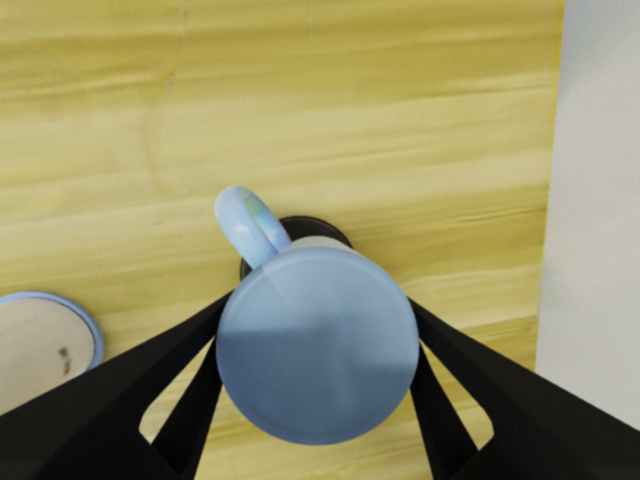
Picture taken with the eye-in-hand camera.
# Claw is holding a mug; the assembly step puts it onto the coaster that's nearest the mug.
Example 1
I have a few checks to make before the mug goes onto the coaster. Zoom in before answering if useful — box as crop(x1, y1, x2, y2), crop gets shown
crop(140, 160, 460, 480)
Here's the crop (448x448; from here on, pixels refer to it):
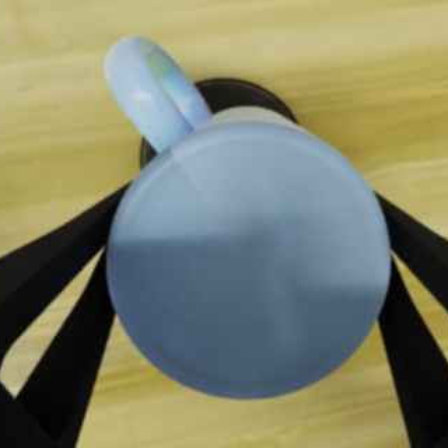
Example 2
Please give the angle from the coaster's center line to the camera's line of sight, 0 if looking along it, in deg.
20
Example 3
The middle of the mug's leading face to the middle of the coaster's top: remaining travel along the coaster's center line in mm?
Unclear from this far: about 12 to 33 mm. A closer look would settle it.
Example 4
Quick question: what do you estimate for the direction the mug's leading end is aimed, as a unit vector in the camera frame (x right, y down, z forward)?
[-0.03, -0.06, 1.00]
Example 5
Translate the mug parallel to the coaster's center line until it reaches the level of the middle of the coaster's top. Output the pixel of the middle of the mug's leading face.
(244, 160)
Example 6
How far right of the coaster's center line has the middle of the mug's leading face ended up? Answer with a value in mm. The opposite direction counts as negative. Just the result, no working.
12.9
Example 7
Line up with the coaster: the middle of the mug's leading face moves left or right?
left
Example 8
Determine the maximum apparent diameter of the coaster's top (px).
168
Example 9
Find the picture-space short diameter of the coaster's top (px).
157
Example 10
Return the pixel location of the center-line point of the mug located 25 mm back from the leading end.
(247, 189)
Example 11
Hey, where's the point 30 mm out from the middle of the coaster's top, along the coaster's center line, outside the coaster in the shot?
(225, 179)
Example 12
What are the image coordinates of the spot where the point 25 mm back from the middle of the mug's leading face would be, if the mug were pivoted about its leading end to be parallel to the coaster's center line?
(251, 195)
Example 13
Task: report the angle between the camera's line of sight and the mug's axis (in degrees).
16
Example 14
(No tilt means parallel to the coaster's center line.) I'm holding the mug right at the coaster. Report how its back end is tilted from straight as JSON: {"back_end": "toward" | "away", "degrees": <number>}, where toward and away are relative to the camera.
{"back_end": "toward", "degrees": 7}
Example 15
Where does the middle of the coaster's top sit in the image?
(224, 161)
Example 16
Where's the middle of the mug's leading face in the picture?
(247, 175)
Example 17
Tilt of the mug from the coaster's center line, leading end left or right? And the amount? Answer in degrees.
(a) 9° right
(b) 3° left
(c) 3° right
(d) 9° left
c
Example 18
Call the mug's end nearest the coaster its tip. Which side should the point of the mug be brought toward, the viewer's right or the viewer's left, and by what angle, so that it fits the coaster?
The viewer's left, 3°
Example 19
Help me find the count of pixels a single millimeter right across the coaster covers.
1.5
